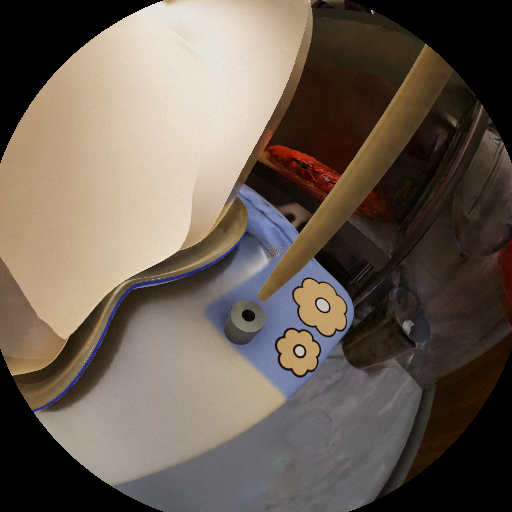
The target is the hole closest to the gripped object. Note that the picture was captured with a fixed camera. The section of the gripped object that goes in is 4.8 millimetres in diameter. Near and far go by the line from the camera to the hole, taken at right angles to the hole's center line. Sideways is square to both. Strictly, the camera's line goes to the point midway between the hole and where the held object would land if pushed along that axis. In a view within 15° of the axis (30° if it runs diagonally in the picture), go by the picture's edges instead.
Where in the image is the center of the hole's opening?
(248, 315)
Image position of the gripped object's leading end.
(261, 297)
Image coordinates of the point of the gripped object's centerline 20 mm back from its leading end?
(290, 264)
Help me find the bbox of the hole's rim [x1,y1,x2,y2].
[241, 309, 255, 321]
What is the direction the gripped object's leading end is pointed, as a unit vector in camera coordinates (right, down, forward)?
[-0.36, 0.59, 0.72]
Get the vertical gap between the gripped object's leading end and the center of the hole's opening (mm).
15 mm
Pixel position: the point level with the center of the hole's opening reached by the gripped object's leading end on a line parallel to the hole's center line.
(249, 316)
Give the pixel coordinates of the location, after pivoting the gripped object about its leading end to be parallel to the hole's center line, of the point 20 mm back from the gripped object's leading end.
(285, 256)
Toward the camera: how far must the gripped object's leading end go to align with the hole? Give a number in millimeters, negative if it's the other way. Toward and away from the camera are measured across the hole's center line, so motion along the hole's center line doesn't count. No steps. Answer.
0
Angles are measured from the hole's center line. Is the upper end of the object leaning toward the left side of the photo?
No
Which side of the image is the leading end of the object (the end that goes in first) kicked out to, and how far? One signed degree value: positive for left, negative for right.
6.4°
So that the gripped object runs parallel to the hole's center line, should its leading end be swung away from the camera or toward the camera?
toward
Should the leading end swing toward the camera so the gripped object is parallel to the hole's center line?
yes
